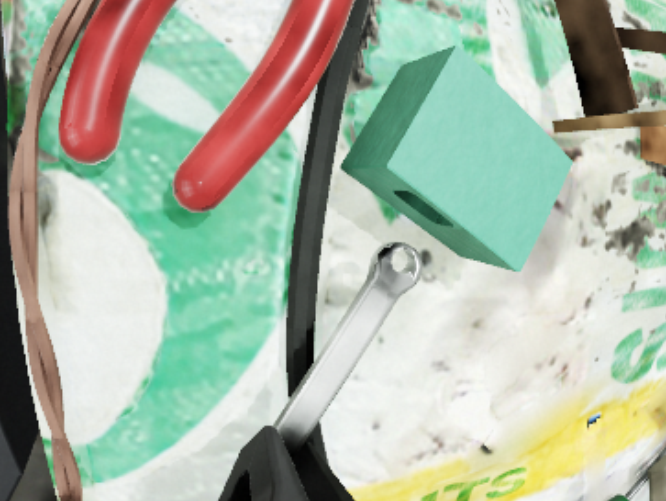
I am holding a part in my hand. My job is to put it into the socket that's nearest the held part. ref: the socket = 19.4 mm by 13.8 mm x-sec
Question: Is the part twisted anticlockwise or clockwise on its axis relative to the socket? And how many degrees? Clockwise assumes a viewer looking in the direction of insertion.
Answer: 15° anticlockwise

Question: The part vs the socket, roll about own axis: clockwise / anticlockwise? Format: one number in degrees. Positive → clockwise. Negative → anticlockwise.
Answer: -15

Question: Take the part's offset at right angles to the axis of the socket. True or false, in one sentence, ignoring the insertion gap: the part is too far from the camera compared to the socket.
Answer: False, it is not too far from the camera.

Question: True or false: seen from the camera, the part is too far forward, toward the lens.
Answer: True

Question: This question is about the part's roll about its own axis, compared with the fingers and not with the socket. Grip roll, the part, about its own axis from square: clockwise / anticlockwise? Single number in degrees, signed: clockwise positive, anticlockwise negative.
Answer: -13

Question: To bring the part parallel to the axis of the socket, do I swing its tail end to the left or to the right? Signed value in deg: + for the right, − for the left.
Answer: 1
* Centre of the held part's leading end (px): [409, 245]
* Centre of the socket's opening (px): [422, 208]
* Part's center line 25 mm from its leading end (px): [361, 322]
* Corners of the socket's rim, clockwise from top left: [388, 189], [411, 191], [458, 227], [433, 223]
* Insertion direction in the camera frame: [0.52, -0.86, 0.02]
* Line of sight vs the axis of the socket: 77°
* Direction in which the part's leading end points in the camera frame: [0.53, -0.85, -0.02]
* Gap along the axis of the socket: 12.9 mm
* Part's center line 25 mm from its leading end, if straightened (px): [363, 323]
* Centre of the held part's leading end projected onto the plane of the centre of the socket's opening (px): [431, 206]
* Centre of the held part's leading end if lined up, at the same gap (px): [401, 245]
